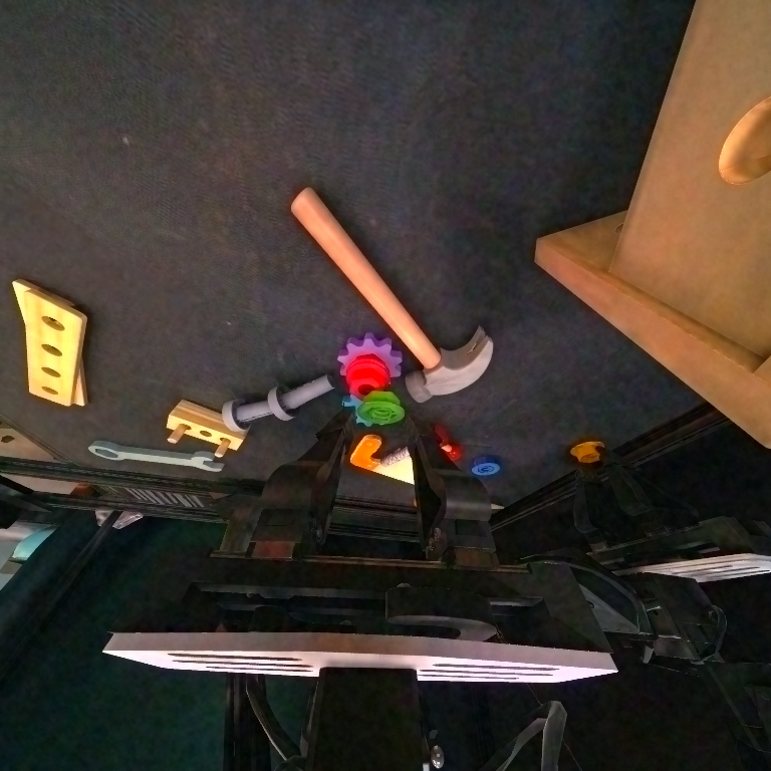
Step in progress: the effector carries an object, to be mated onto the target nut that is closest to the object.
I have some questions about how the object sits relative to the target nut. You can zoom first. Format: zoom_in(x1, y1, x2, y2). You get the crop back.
zoom_in(330, 350, 440, 460)
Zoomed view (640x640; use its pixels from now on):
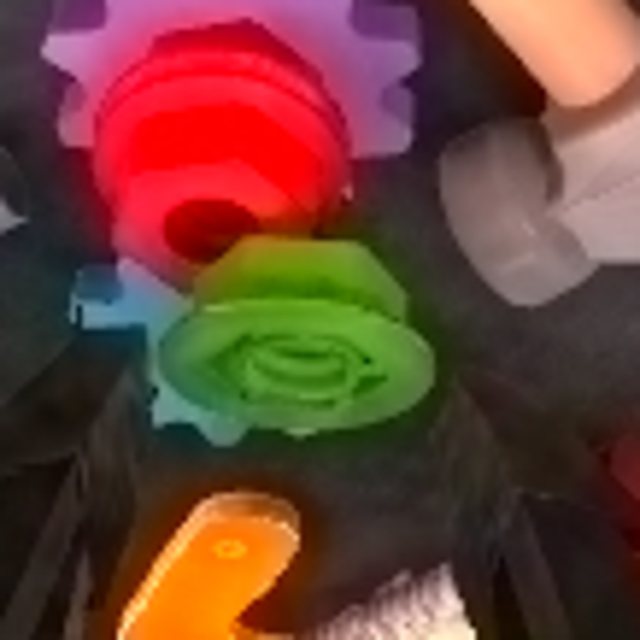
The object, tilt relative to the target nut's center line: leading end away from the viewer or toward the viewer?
Toward
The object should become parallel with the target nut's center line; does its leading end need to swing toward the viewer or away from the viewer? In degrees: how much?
Away, 11 degrees
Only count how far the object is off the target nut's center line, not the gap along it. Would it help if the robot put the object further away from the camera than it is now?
No
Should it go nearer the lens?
Yes
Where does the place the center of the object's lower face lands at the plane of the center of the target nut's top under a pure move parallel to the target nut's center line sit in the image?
[301, 263]
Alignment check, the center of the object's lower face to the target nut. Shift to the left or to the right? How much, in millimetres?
Left, 12 mm
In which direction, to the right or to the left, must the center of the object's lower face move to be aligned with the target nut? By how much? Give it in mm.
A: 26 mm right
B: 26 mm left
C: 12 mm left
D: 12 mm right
C
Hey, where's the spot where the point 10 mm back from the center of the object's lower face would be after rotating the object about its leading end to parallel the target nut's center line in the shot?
[296, 347]
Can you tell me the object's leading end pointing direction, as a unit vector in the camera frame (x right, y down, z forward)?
[0.04, -0.83, 0.55]
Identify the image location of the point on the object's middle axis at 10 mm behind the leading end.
[296, 356]
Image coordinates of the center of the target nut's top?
[211, 234]
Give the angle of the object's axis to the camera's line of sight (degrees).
60 degrees
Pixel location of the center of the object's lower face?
[300, 286]
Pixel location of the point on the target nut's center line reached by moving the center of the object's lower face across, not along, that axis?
[208, 257]
